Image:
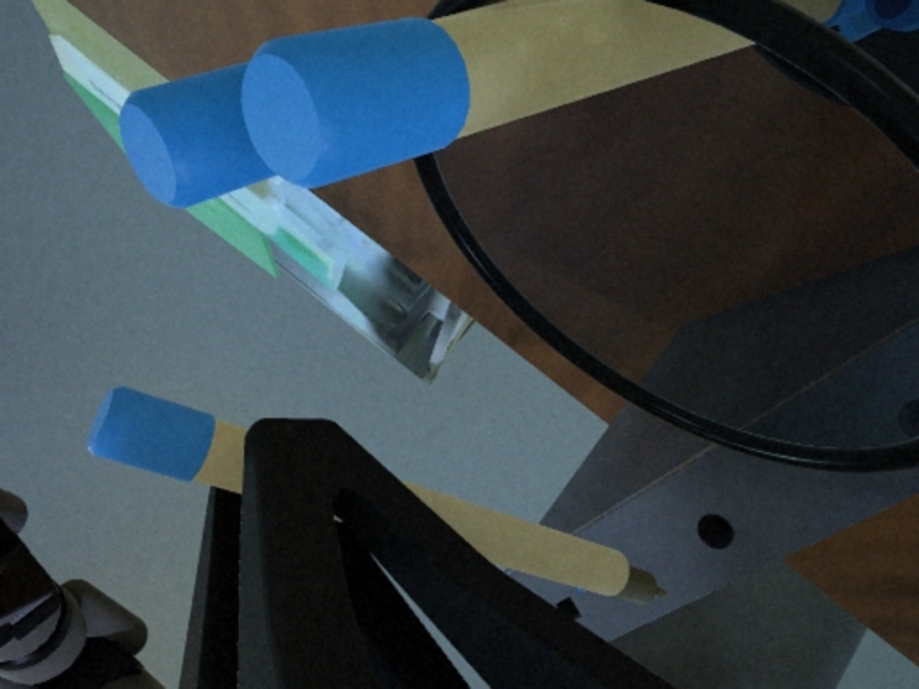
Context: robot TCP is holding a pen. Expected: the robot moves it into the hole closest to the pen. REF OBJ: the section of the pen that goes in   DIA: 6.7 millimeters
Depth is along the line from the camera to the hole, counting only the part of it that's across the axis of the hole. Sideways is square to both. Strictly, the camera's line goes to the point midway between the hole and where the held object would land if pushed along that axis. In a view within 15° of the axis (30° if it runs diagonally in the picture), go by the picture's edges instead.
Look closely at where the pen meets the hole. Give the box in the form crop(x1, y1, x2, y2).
crop(500, 370, 810, 680)
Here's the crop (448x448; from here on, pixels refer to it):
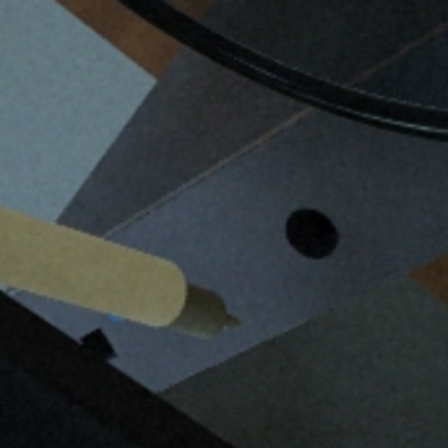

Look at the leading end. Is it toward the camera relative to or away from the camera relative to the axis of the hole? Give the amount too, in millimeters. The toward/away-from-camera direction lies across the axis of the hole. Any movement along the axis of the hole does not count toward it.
3.3 mm away

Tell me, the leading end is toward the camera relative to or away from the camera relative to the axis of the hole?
Away

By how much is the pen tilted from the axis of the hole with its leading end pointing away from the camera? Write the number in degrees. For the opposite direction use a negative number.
13

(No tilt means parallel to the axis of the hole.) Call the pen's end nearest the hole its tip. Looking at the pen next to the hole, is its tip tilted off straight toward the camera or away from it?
Its tip is tilted off away from the camera.

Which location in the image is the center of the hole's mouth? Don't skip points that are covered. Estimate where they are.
[311, 233]

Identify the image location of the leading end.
[239, 324]

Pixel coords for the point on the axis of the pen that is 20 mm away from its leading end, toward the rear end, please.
[144, 296]

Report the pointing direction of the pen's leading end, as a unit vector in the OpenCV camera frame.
[0.78, 0.36, 0.50]

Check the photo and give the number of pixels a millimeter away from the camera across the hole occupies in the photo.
5.3

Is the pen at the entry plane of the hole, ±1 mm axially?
No

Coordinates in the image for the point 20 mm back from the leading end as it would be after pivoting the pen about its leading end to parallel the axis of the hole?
[177, 388]
